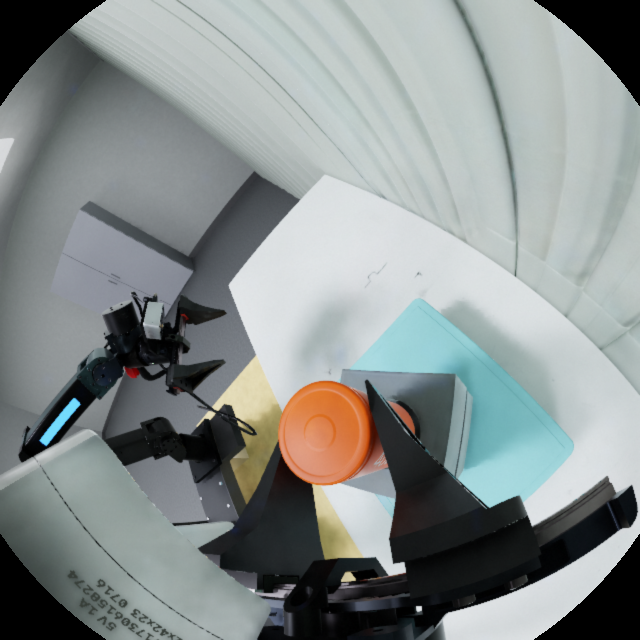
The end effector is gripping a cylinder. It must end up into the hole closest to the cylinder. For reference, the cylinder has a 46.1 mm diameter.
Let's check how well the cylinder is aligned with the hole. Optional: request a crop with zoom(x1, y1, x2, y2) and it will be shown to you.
zoom(280, 320, 460, 500)
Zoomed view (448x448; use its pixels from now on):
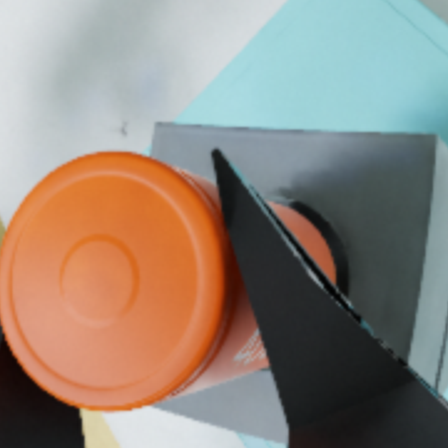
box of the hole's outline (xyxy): [183, 196, 349, 371]
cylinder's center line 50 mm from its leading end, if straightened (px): (160,289)
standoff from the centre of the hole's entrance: 6.5 mm
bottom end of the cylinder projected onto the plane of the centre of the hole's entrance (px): (262,283)
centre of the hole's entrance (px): (262,283)

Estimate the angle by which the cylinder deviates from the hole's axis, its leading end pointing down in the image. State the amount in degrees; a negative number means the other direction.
+1
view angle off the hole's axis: 22°
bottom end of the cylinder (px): (253,284)
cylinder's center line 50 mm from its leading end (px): (174,283)
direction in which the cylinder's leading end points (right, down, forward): [0.53, 0.38, 0.76]

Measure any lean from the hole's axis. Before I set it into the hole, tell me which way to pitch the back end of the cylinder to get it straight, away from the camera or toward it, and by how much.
Away from the camera by 4°

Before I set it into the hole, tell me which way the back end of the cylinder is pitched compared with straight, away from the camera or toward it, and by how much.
Toward the camera by 4°
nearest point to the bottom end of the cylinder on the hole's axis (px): (253,284)
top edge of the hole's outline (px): (257,196)
